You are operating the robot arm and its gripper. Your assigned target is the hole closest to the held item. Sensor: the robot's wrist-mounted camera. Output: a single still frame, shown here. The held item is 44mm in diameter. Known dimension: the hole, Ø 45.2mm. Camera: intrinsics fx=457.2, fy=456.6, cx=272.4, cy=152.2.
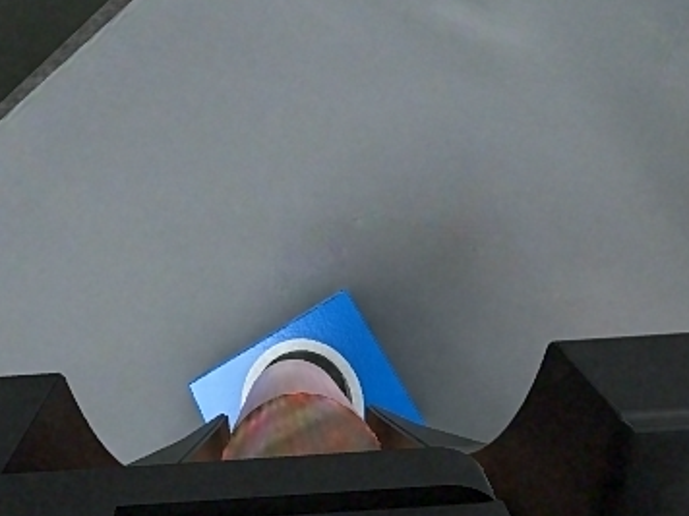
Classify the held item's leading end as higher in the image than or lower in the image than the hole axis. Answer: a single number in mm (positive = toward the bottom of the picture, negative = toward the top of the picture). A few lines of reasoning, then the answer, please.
Leading end at (294, 413), hole at (302, 404)
Gap along the axis ≈ 2.0 mm
Pushed straight in, it lands at (294, 412)
Its miss has a component of 7.8 px toward the bottom of the picture
Scale that way ≈ 2.51 px/mm
Offset = 7.8 / 2.51 = 3.1 mm
Answer: 3.1

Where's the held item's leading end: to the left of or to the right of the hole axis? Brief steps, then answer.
Leading end at (294, 413), hole at (302, 404)
Gap along the axis ≈ 2.0 mm
Pushed straight in, it lands at (294, 412)
Its miss has a component of 7.9 px to the left
Scale that way ≈ 2.24 px/mm
Offset = 7.9 / 2.24 = 3.5 mm
Answer: left

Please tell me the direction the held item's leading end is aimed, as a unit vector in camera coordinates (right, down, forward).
[0.02, 0.33, 0.94]

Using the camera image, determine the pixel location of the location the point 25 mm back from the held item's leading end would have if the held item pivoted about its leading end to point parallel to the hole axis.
(295, 427)
